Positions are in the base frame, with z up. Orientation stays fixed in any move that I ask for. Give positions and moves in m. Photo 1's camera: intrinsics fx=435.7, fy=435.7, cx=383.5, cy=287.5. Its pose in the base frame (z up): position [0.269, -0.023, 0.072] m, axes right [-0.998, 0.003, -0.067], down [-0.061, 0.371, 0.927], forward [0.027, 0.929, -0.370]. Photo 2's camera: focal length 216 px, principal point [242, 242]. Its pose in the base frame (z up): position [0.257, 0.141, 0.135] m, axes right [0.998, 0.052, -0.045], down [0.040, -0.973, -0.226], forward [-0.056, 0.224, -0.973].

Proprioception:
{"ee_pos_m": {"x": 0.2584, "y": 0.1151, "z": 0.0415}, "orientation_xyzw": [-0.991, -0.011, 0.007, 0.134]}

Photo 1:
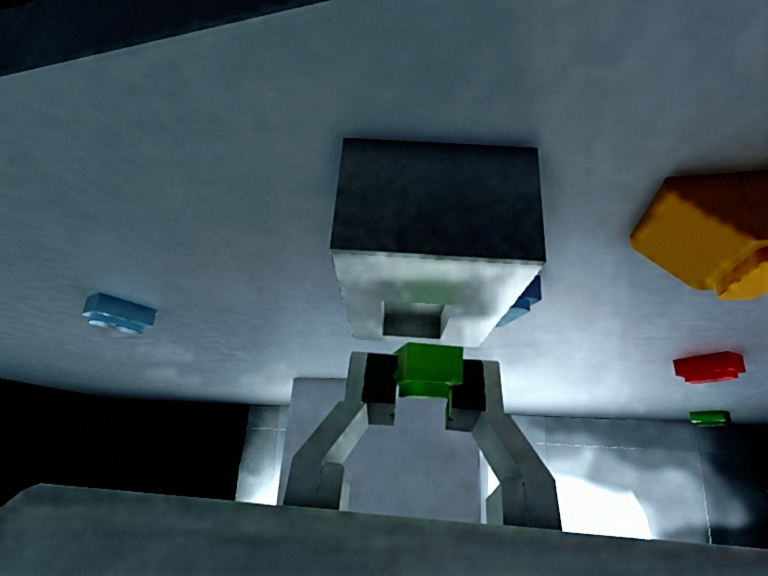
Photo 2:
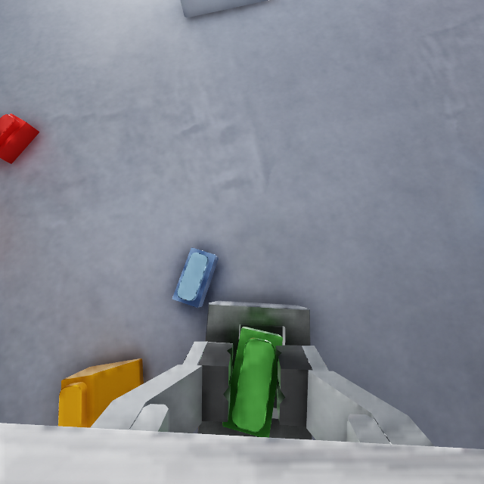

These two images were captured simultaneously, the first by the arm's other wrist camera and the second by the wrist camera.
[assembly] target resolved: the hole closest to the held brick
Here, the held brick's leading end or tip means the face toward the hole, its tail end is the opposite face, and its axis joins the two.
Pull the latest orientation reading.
[-0.991, -0.011, 0.007, 0.134]

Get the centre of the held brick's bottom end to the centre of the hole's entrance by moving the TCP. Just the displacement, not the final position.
{"x": 0.0032, "y": -0.0013, "z": -0.0088}

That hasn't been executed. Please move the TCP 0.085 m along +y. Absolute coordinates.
{"x": 0.2584, "y": 0.2001, "z": 0.0415}
